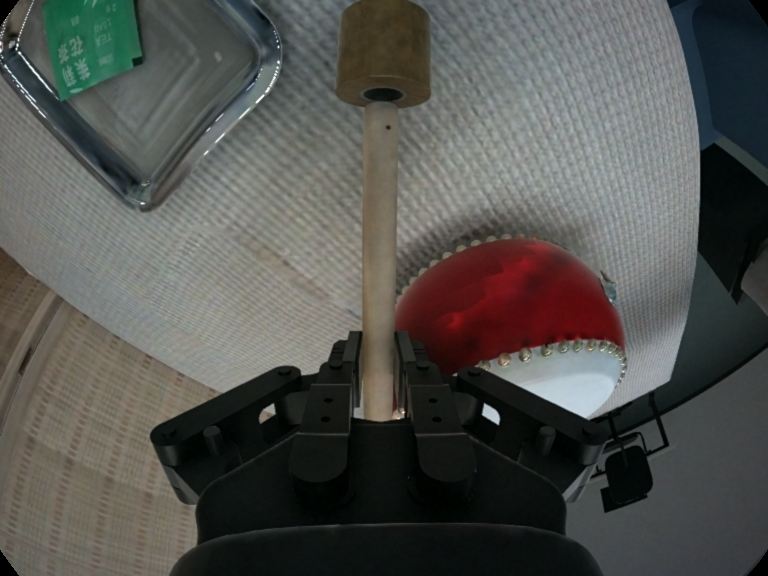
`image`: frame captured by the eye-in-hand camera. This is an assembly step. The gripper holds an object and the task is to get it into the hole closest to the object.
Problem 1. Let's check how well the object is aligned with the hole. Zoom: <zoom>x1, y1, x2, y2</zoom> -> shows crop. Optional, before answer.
<zoom>280, 40, 460, 220</zoom>
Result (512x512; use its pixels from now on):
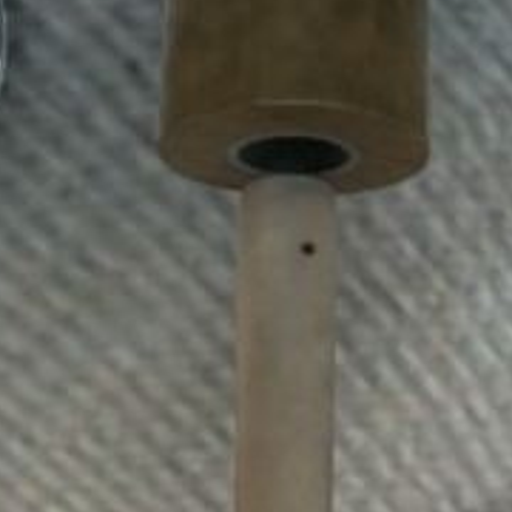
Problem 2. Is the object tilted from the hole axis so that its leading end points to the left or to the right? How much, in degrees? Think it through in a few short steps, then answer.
Leading end at x=288, y=185
30 mm back along its center line: x=285, y=362
If it were straight, that would be at x=283, y=362
The difference has a component of 1.9 px to the right
At about 6.36 px/mm, that's 1.9 / 6.36 = 0.3 mm
Its tail end leans asin(0.3 / 30) = 1° that way, so its leading end points to the left
Final answer: 1° left
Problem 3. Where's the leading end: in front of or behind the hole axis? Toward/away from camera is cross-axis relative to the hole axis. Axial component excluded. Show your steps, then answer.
Leading end at x=288, y=185, hole at x=293, y=156
Gap along the axis ≈ 2.2 mm
Pushed straight in, it lands at x=288, y=173
Its miss has a component of 17.4 px away from the viewer
Scale that way ≈ 2.11 px/mm
Offset = 17.4 / 2.11 = 8.2 mm
Final answer: behind
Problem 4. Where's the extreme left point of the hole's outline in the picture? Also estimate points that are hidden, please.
x=236, y=155
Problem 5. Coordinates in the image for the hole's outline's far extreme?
x=293, y=174
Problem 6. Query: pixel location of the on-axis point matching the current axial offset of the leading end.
x=293, y=169
